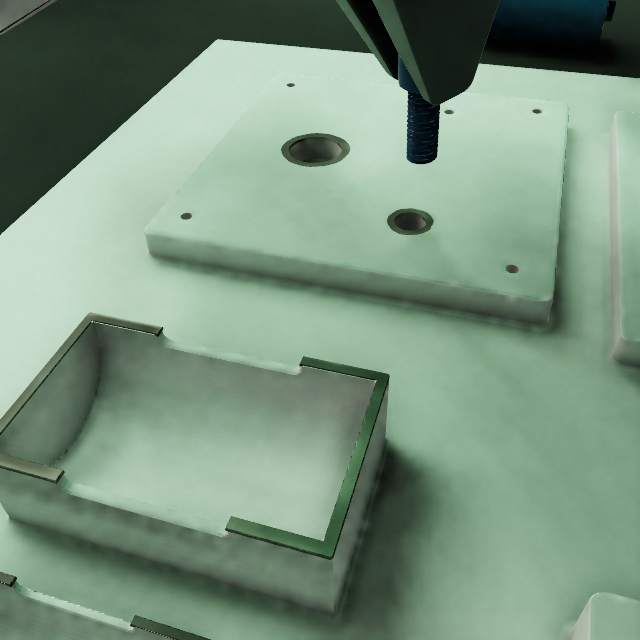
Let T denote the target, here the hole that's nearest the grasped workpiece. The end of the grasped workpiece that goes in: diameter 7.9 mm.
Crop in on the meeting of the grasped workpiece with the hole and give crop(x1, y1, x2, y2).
crop(300, 70, 510, 280)
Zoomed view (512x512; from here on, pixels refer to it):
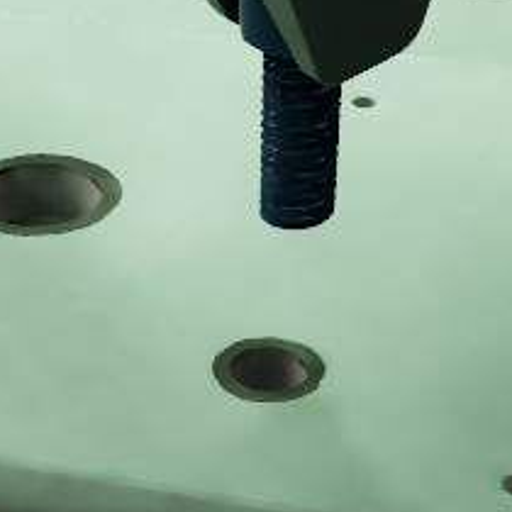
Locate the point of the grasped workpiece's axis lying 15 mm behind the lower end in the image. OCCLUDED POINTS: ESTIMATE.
x=302, y=77
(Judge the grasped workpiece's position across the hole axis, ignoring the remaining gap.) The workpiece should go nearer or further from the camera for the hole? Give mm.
Nearer, 1.1 mm.
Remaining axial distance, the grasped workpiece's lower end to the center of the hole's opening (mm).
19.4 mm
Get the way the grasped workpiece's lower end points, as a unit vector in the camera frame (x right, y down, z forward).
[0.07, 0.70, 0.71]
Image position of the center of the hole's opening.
x=268, y=368
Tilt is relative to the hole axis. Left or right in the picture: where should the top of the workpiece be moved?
Right
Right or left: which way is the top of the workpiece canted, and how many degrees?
Left, 2 degrees
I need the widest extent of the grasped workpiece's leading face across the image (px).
75 px
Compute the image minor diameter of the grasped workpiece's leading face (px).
40 px
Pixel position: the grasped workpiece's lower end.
x=297, y=210
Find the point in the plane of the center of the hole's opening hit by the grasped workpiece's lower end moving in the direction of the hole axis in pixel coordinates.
x=283, y=364
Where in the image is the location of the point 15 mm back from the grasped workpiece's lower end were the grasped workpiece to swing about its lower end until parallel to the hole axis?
x=308, y=74
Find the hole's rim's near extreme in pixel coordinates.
x=266, y=391
